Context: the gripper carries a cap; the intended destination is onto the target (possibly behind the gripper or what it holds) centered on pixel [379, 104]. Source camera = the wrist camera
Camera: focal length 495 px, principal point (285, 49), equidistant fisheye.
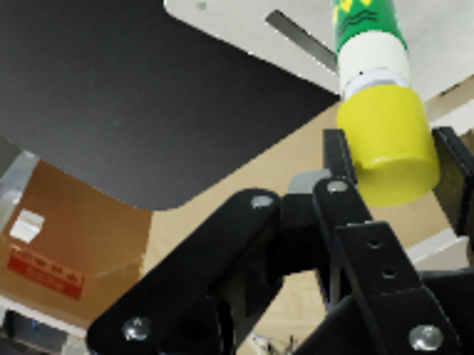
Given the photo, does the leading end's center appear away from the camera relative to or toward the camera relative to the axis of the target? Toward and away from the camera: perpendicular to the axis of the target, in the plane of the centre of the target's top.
toward
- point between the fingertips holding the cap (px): (385, 151)
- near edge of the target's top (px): (375, 80)
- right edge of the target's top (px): (412, 98)
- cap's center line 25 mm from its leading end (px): (392, 174)
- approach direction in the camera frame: [0.03, -0.64, 0.76]
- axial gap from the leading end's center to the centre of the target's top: 7.1 mm
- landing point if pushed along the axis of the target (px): (378, 99)
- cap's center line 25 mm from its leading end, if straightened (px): (388, 172)
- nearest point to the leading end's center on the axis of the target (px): (381, 118)
